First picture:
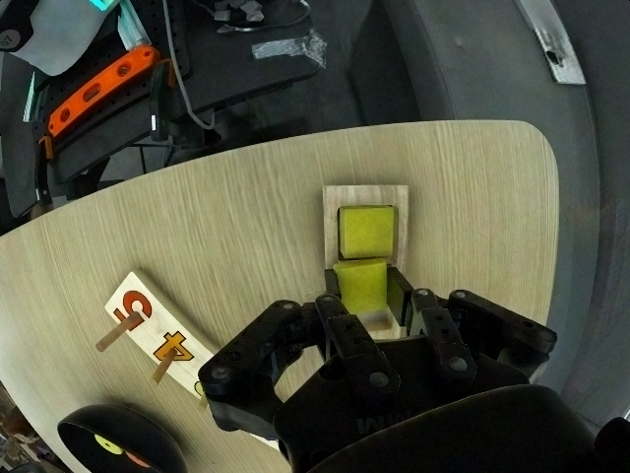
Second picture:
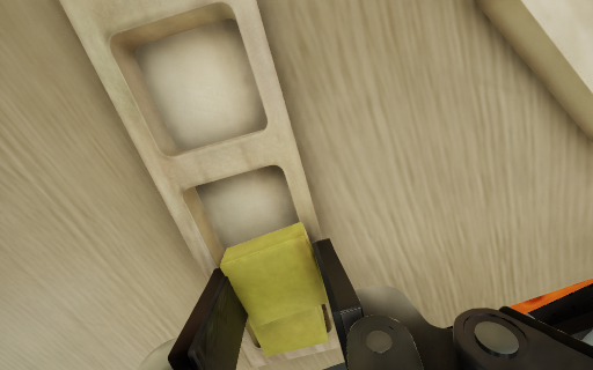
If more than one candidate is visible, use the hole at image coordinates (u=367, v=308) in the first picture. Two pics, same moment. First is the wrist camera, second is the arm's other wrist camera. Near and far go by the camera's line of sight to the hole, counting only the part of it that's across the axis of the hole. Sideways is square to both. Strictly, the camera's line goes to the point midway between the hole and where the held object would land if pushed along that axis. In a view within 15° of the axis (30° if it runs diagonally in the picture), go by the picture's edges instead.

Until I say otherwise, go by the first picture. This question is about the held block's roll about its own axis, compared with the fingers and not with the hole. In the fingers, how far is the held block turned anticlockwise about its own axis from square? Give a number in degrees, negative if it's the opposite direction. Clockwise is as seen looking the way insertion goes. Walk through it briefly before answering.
Across its leading end, its midline runs from [335, 287] to [383, 280]
Square in the fingers, that would run from [335, 284] to [383, 282]
So it's rolled about 5° anticlockwise
Answer: 5
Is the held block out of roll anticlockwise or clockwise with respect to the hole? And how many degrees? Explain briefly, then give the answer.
Across its leading end, its midline runs from [335, 287] to [383, 280]
Matched to the hole, that would run from [335, 285] to [383, 282]
So it's rolled about 5° anticlockwise
Answer: anticlockwise, 5 degrees
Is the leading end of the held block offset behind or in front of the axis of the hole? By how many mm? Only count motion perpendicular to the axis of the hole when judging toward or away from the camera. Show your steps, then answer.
The first picture: leading end at [359, 283], hole at [367, 308]
The second picture: leading end at [278, 265], hole at [247, 221]
Let g be the gap along the axis, d the offset away from the first picture's camera, and s the offset to the right in the first picture
s ≈ 3.0 mm
In the first picture it looks -16.3 mm out along the axis: 0.51 g + 0.86 d - 0.01 s = -16.3
In the second picture it looks 13.1 mm out along the axis: 0.49 g - 0.41 d + 0.77 s = 13.1
Solving: g = 4.1 mm, d = -21.4 mm
Answer: in front, 21.4 mm
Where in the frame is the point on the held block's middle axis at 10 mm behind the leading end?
[362, 289]
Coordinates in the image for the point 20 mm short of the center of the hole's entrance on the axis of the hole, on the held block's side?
[374, 322]
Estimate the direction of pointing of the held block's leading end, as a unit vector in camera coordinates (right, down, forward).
[-0.03, -0.21, 0.98]
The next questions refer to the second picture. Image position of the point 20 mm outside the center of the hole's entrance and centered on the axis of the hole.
[236, 252]
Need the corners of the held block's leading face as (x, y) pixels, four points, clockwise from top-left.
[225, 247], [301, 220], [326, 281], [257, 305]
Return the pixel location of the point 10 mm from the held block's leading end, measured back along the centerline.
[278, 283]
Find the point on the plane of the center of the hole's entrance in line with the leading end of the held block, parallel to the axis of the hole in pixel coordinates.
[278, 258]
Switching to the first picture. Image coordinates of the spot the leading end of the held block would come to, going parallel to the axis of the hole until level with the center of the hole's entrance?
[358, 281]
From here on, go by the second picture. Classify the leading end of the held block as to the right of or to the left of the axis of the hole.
right
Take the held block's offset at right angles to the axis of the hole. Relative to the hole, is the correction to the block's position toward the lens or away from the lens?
Toward the lens
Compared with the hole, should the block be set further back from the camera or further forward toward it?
Further forward
